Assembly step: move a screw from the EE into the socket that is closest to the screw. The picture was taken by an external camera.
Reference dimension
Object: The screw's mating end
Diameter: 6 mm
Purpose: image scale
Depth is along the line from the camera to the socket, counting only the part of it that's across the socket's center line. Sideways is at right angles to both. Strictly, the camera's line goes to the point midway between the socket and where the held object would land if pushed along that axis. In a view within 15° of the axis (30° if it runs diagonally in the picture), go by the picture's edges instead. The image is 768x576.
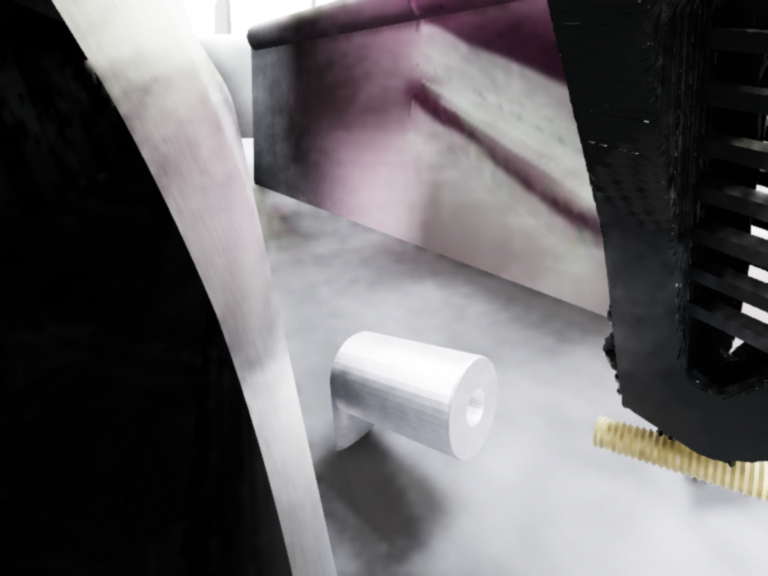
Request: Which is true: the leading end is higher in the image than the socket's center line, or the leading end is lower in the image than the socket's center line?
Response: higher
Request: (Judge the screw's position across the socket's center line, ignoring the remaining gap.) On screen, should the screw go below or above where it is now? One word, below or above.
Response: below
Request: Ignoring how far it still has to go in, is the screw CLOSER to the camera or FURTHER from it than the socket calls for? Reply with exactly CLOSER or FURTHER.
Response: FURTHER
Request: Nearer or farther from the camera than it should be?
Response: farther
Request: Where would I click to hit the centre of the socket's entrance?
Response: (475, 407)
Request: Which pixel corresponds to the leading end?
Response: (597, 430)
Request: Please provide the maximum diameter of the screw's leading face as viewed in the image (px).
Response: 33 px
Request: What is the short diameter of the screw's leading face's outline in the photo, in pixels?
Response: 7 px
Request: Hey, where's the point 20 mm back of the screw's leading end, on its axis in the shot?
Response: (743, 474)
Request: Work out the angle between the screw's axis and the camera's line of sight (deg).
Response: 79 deg
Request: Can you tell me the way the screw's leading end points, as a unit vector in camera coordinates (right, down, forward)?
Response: [-0.74, -0.08, 0.67]
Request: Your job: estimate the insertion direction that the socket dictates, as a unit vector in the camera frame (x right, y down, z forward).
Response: [-0.76, -0.08, 0.65]
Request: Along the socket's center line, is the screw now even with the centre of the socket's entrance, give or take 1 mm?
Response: no
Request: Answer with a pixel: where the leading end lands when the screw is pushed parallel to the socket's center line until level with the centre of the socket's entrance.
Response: (486, 398)
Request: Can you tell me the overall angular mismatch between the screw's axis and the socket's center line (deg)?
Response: 1 deg
